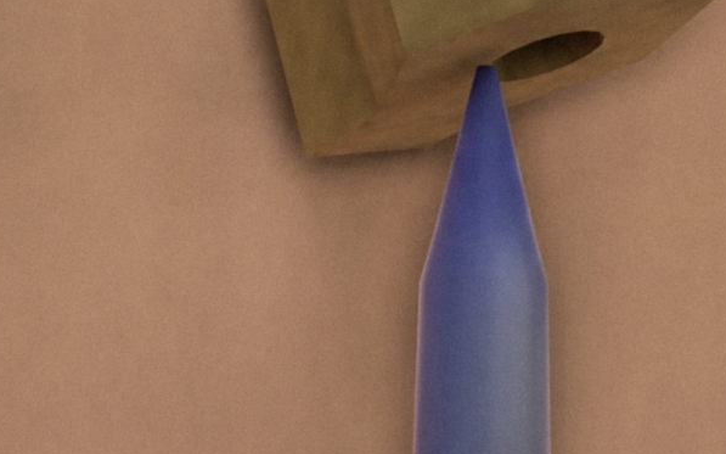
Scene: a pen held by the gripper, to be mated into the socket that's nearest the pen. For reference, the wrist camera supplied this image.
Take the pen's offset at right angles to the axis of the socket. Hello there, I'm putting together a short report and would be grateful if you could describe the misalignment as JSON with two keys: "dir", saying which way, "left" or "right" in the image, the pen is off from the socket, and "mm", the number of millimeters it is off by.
{"dir": "left", "mm": 4.4}
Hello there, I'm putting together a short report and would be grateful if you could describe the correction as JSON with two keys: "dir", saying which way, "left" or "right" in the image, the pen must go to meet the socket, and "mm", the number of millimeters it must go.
{"dir": "right", "mm": 4.4}
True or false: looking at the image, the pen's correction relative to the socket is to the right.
True
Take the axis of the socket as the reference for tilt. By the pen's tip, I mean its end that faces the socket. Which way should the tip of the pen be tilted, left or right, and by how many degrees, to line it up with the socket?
Left, 17 degrees
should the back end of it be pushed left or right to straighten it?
right
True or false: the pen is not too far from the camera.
True
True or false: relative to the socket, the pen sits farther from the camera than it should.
False
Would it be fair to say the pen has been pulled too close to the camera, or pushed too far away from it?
pulled
